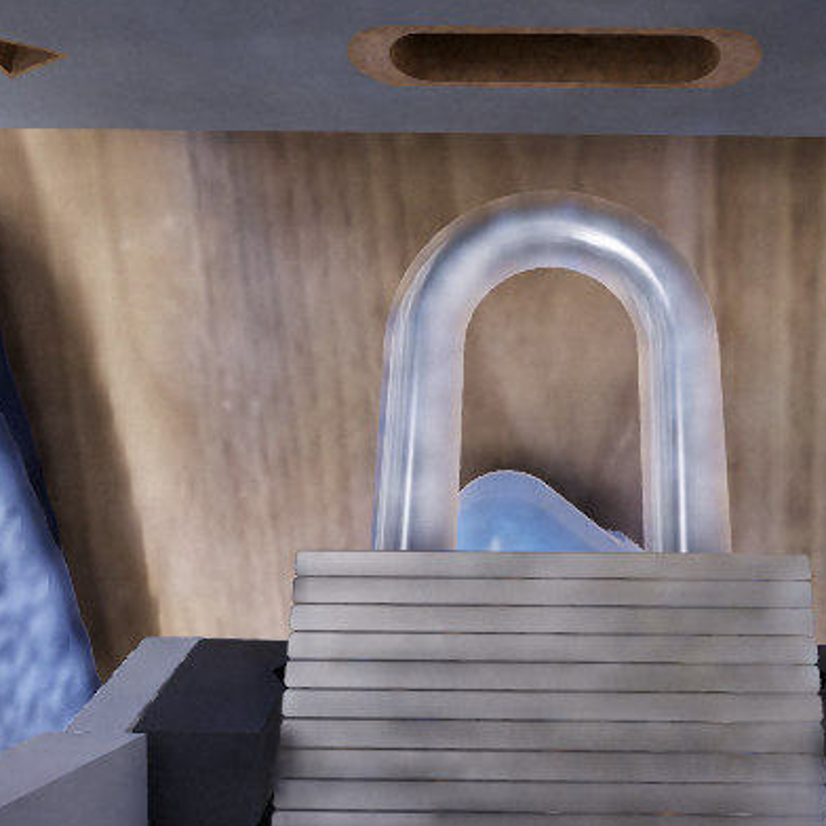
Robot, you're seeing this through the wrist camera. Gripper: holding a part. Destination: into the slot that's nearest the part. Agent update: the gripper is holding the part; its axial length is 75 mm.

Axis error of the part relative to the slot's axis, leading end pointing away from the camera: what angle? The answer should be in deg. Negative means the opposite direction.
1
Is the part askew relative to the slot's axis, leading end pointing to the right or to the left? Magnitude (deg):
0 degrees
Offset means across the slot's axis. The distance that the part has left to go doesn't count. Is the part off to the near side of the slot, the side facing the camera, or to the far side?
far
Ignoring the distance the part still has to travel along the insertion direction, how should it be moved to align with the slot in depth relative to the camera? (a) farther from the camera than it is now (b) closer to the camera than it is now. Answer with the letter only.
b
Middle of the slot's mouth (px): [554, 59]
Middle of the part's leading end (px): [551, 192]
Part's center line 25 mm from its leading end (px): [550, 431]
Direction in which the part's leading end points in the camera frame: [0.01, -0.94, 0.35]
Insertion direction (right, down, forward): [0.02, -0.94, 0.34]
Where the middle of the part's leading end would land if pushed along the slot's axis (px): [552, 72]
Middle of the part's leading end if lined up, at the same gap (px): [552, 182]
